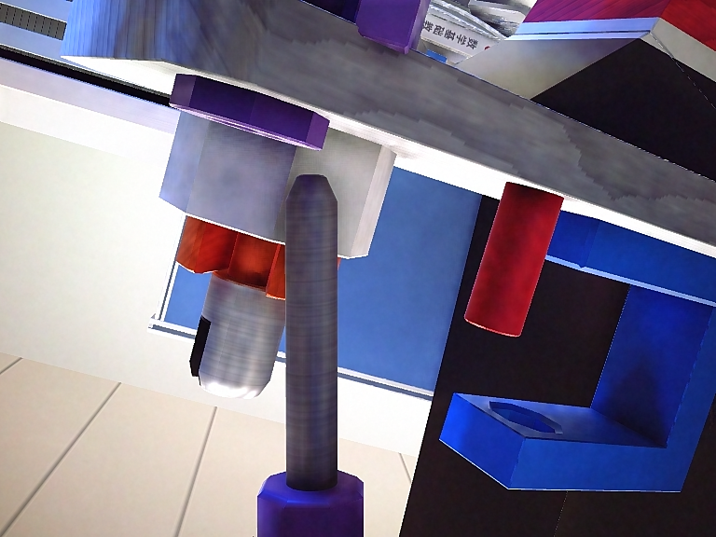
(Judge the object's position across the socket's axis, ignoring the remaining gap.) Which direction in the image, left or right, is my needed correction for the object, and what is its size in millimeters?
Left, 10 mm
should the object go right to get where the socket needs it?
no
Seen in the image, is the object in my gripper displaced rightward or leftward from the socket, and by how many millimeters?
Rightward, 10 mm
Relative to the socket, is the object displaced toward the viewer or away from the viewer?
Away from the viewer
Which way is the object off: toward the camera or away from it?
Away from the camera, 4 mm.
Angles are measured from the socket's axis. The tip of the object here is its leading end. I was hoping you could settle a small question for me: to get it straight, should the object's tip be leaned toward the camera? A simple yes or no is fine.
Yes
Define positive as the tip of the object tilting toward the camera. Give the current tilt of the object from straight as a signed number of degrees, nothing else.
-5.1
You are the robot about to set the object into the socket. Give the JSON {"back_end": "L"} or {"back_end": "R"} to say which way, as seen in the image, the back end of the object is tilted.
{"back_end": "R"}
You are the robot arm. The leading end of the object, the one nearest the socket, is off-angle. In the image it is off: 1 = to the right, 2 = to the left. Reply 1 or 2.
2
